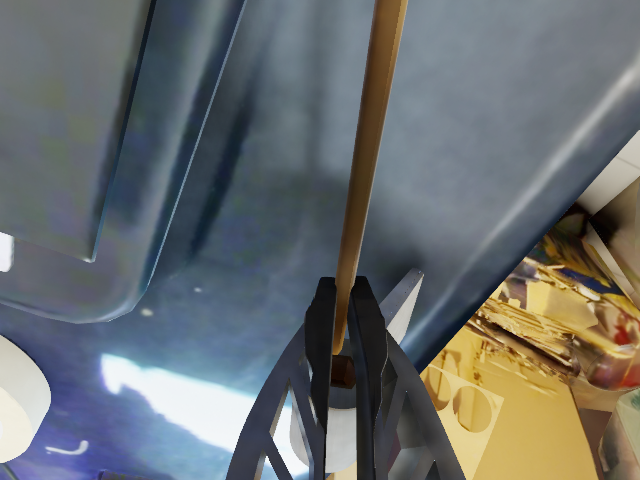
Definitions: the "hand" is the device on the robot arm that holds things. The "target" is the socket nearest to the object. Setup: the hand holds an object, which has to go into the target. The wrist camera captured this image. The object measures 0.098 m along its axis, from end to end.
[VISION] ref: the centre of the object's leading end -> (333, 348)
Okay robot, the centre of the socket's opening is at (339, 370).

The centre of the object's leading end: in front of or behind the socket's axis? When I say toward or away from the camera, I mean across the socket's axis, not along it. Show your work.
Leading end at (333, 348), socket at (339, 370)
Gap along the axis ≈ 2.8 mm
Pushed straight in, it lands at (332, 354)
Its miss has a component of 14.8 px away from the viewer
Scale that way ≈ 2.78 px/mm
Offset = 14.8 / 2.78 = 5.3 mm
Answer: behind
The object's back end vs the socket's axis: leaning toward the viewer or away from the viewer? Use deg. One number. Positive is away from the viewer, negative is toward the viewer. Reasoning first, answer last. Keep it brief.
If it were straight, the object would be seen about 39° from end-on
It's seen about 32° from end-on
Its back end leans 39 - 32 = 7° toward the viewer, so its leading end points away from the viewer
Answer: -7
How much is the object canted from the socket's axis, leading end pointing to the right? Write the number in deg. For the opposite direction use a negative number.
0
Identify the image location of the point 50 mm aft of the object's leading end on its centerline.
(354, 226)
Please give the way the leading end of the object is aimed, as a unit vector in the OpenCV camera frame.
[-0.07, 0.69, 0.72]
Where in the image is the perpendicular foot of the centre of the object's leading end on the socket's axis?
(340, 364)
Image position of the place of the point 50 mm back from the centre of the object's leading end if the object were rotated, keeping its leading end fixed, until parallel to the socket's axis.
(358, 207)
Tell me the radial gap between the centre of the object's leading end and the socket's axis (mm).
6.0 mm
